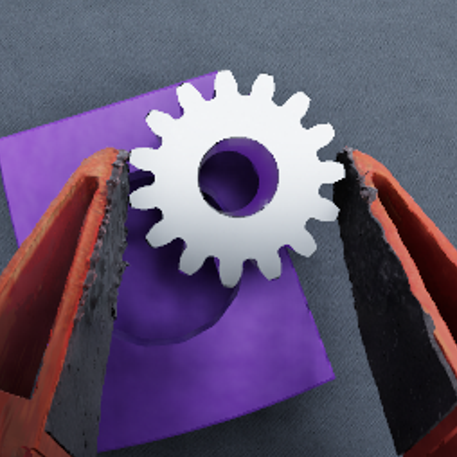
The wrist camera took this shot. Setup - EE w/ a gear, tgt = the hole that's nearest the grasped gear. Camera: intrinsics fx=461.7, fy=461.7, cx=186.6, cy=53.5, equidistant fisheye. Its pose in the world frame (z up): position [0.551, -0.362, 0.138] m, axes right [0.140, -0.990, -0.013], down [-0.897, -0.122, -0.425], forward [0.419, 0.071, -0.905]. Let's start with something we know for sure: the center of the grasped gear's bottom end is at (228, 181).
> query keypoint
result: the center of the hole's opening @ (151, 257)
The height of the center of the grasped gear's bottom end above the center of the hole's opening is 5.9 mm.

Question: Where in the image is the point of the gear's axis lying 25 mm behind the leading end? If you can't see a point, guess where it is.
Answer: (238, 177)
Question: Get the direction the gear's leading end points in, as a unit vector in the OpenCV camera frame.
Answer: [0.01, 0.30, 0.95]
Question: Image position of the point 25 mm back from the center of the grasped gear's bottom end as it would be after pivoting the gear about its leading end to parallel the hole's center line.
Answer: (237, 160)
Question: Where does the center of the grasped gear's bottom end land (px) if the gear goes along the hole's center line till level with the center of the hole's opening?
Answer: (226, 185)
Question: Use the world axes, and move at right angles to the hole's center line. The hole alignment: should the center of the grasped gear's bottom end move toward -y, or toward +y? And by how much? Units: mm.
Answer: +y, 15.9 mm
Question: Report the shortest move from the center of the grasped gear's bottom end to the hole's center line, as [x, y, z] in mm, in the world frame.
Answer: [-21.1, 15.9, 0.0]
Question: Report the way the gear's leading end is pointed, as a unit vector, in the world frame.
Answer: [0.13, 0.02, -0.99]
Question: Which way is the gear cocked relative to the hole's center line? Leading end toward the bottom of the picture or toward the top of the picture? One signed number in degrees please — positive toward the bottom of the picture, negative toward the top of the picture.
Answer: -7.5
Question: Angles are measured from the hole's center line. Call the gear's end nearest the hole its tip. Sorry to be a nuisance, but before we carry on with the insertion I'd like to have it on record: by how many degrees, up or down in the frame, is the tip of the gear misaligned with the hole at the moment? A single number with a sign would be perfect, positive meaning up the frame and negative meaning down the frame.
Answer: +7.5°
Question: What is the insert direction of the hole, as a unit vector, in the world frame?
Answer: [0.00, 0.00, -1.00]
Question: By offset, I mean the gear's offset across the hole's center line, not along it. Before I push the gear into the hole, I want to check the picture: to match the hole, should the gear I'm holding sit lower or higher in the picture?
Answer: lower
